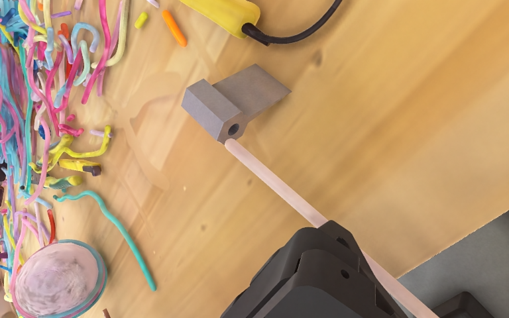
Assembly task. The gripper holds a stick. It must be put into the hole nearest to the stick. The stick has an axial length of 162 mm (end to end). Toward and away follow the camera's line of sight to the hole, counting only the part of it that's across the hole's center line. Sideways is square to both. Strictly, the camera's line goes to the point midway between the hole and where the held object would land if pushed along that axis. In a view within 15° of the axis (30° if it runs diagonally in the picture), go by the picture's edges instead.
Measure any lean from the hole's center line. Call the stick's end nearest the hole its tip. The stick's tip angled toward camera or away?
toward
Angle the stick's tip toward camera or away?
away
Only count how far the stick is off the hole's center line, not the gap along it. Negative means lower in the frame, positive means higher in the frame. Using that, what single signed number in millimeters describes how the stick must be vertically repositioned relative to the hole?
+8 mm
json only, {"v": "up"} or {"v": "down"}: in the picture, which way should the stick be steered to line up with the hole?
{"v": "up"}
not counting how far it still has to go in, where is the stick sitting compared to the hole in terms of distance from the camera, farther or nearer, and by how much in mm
nearer, 4 mm
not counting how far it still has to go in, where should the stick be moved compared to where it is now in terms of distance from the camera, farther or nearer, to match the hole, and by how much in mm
farther, 4 mm
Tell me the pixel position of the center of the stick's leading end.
x=226, y=140
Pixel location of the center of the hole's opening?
x=233, y=129
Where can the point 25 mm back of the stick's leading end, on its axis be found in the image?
x=256, y=166
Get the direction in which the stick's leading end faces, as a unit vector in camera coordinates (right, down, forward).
[-0.73, -0.64, 0.25]
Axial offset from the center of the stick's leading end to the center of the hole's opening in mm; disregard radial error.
4 mm
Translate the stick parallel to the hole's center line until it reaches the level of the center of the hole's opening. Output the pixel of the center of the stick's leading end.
x=222, y=136
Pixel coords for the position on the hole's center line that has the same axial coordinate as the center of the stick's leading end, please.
x=237, y=133
